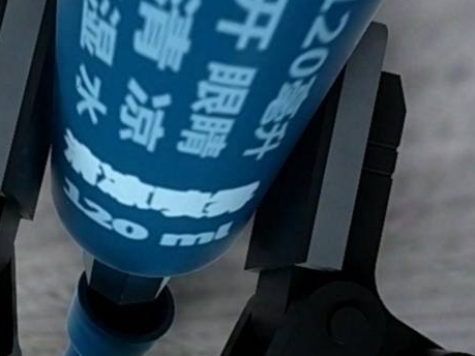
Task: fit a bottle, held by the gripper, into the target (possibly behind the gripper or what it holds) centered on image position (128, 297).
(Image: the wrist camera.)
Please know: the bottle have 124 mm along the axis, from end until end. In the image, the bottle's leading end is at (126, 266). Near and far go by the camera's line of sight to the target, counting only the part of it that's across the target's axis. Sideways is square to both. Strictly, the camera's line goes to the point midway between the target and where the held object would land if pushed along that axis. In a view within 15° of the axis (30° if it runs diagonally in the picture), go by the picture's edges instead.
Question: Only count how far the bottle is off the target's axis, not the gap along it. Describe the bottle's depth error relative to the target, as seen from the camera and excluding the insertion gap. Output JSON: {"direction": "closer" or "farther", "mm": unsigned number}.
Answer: {"direction": "closer", "mm": 2.4}
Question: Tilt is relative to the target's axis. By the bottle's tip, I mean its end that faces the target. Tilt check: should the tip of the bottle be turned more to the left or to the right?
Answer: left
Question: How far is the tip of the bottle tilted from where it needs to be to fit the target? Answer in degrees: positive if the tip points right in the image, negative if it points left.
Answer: +7°
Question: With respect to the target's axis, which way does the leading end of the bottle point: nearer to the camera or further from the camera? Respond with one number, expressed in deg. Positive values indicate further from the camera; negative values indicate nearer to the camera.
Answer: +9
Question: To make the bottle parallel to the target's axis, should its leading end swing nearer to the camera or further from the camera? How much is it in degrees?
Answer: 9° nearer
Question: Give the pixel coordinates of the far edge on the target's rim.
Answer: (143, 269)
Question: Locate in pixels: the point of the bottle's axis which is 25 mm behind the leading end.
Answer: (147, 198)
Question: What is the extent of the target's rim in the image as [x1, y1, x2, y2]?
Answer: [86, 261, 167, 335]
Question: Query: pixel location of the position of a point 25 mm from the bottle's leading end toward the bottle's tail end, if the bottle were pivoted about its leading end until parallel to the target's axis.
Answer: (166, 194)
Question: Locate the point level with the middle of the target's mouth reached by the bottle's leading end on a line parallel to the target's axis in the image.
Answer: (111, 295)
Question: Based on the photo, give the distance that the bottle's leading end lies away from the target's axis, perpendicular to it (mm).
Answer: 4.9
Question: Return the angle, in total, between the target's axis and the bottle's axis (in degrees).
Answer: 11
